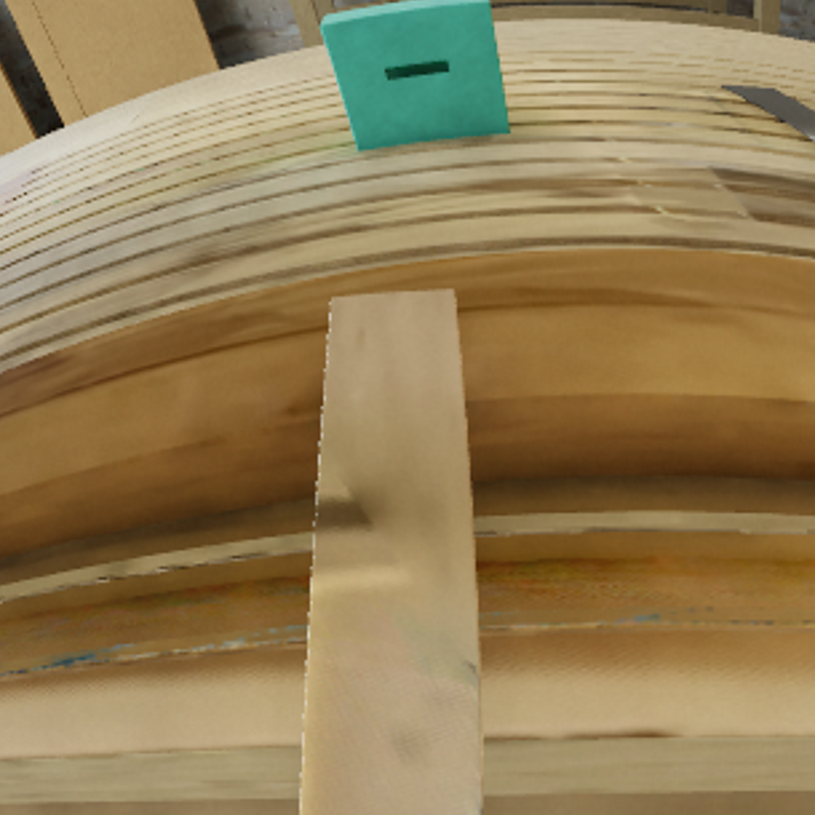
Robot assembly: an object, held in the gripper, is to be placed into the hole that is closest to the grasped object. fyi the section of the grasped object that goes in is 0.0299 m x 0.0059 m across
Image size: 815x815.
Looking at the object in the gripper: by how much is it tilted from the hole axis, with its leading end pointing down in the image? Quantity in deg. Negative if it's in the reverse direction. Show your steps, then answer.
Leading end at (393, 299)
50 mm back along its center line: (394, 445)
If it were straight, that would be at (392, 429)
The difference has a component of 15.9 px down in the image
At about 3.45 px/mm, that's 15.9 / 3.45 = 4.6 mm
Its tail end leans asin(4.6 / 50) = 5° that way, so its leading end points up in the image
=> -5
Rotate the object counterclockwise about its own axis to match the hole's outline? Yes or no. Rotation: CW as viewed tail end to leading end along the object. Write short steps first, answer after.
Across its leading end, its midline runs from (333, 306) to (455, 295)
Matched to the hole, that would run from (334, 309) to (454, 292)
So it's rolled about 4° clockwise
=> Yes
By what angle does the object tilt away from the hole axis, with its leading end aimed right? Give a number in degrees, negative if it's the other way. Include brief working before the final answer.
Leading end at (393, 299)
50 mm back along its center line: (394, 445)
If it were straight, that would be at (392, 429)
The difference has a component of 2.8 px right
At about 4.96 px/mm, that's 2.8 / 4.96 = 0.6 mm
Its tail end leans asin(0.6 / 50) = 1° that way, so its leading end points left
=> -1
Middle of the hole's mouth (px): (417, 69)
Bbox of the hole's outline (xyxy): [384, 60, 450, 80]
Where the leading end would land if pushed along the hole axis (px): (393, 68)
